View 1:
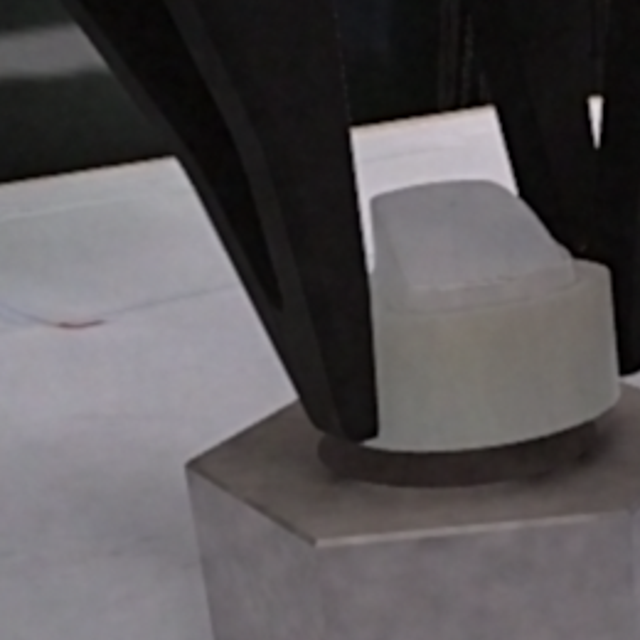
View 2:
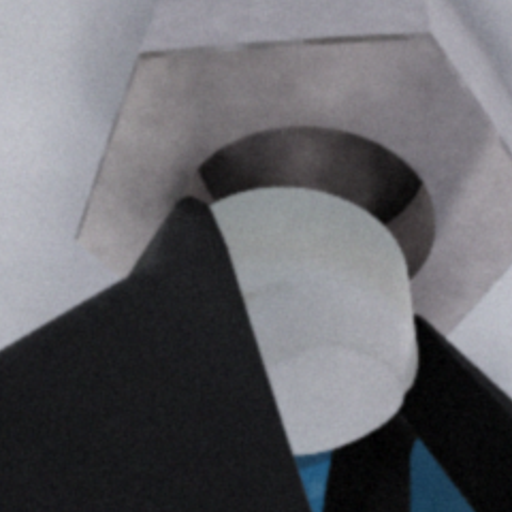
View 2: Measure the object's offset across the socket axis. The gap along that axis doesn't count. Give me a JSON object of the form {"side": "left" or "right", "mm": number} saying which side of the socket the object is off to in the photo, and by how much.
{"side": "left", "mm": 2}
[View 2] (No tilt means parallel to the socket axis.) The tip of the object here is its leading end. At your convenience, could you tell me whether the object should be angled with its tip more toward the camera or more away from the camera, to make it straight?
Toward
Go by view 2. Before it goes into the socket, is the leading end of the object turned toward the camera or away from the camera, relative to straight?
away
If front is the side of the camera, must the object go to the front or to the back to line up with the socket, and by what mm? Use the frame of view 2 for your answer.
To the front, 6 mm.
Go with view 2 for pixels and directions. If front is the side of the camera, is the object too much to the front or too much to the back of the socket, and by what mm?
Too much to the back, 6 mm.
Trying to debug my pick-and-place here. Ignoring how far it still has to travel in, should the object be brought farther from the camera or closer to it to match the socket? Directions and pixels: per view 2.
Closer
